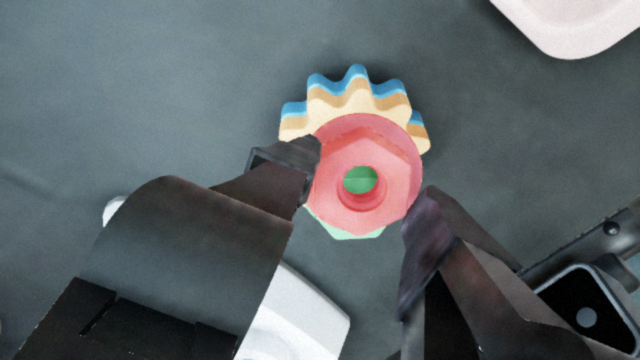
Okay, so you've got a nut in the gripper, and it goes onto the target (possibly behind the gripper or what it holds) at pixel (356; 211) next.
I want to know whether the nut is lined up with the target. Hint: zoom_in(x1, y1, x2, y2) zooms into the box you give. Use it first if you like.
zoom_in(200, 20, 460, 280)
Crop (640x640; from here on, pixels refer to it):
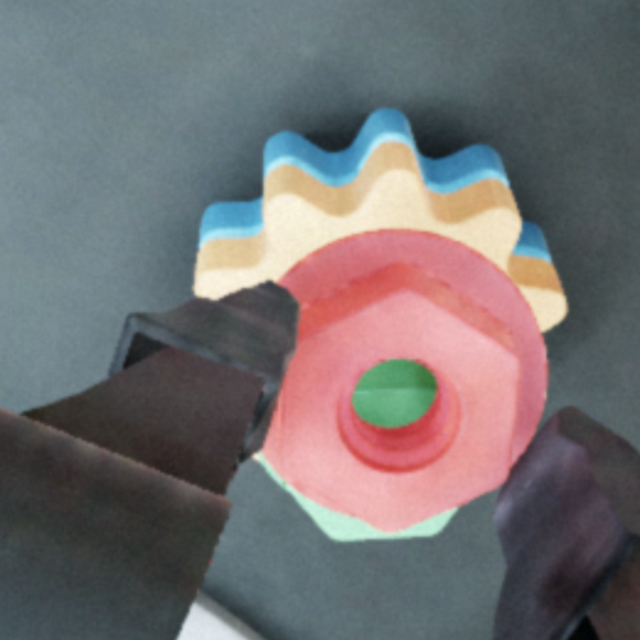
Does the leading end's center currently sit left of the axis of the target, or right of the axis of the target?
right
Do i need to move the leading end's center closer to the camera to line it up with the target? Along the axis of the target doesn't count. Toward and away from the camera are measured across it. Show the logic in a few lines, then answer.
Leading end at (392, 376), target at (384, 471)
Gap along the axis ≈ 5.7 mm
Pushed straight on, it lands at (388, 348)
Its miss has a component of 121.3 px closer to the camera
Scale that way ≈ 6.58 px/mm
Offset = 121.3 / 6.58 = 18.4 mm
So: no
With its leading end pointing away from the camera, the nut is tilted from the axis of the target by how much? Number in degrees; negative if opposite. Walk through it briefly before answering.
Leading end at (392, 376)
10 mm back along its center line: (397, 407)
If it were straight, that would be at (399, 430)
The difference has a component of 21.0 px closer to the camera
At about 7.49 px/mm, that's 21.0 / 7.49 = 2.8 mm
Its back end leans asin(2.8 / 10) = 16° that way, so its leading end points farther from the camera
So: +16
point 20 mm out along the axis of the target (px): (396, 585)
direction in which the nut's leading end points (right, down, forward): [0.02, -0.34, 0.94]
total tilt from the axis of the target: 16 degrees
